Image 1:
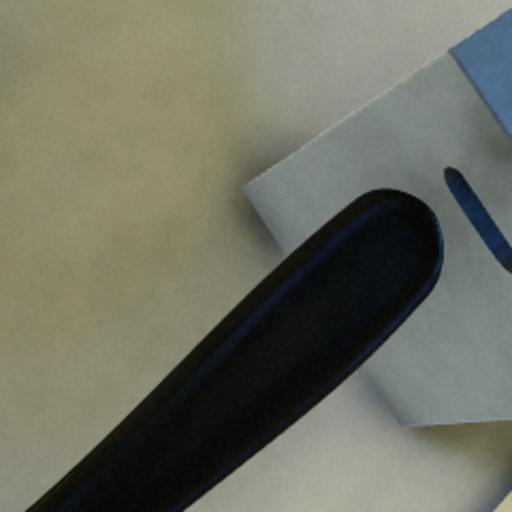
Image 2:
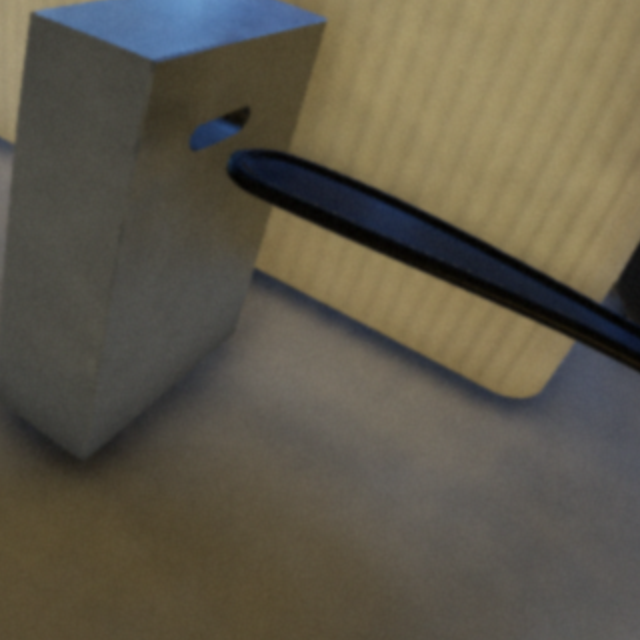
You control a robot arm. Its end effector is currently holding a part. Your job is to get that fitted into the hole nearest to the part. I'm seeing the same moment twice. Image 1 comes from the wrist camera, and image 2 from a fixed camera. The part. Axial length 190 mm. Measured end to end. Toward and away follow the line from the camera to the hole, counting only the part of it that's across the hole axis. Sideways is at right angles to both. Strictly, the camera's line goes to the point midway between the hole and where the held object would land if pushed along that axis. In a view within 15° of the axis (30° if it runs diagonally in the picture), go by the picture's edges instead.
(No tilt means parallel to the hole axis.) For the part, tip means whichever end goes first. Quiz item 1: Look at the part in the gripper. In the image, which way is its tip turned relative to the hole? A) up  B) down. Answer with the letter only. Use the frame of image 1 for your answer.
A
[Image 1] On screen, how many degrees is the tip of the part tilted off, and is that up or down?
3.4°, up
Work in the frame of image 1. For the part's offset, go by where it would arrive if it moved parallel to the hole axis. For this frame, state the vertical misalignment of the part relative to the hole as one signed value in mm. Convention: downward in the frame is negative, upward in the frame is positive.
+7 mm
